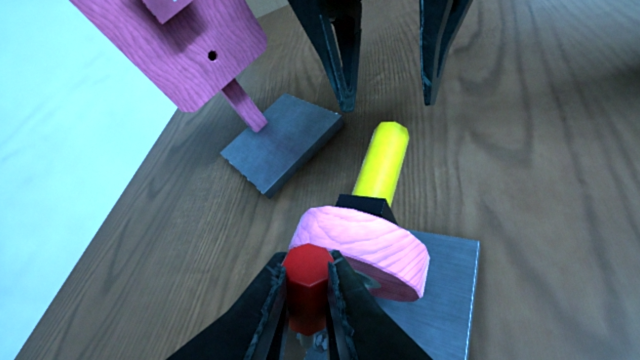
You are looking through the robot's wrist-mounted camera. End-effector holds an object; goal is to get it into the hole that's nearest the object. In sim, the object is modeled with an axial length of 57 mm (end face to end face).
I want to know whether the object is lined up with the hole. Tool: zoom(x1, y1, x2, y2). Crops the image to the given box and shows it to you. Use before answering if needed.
zoom(250, 250, 360, 360)
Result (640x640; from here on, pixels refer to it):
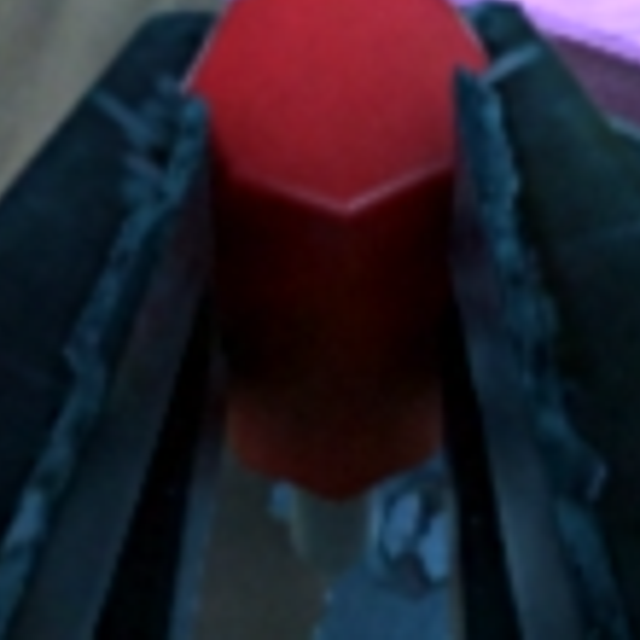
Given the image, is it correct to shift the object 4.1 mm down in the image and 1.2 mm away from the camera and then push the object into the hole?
No. That move goes the wrong way. Tilt the object's back end 22 degrees down in the image and 20 degrees away from the camera, pivoting on its leading end. Move the object 4.1 mm up in the image and 1.2 mm away from the camera. Then slide it straight in.
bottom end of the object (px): (331, 565)
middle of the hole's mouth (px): (414, 530)
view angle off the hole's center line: 26 degrees
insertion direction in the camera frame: [0.41, 0.57, 0.71]
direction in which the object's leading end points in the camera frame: [-0.04, 0.79, 0.61]
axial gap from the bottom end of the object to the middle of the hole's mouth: 13.9 mm
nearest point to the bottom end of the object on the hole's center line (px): (337, 498)
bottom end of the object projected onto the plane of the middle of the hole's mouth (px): (411, 593)
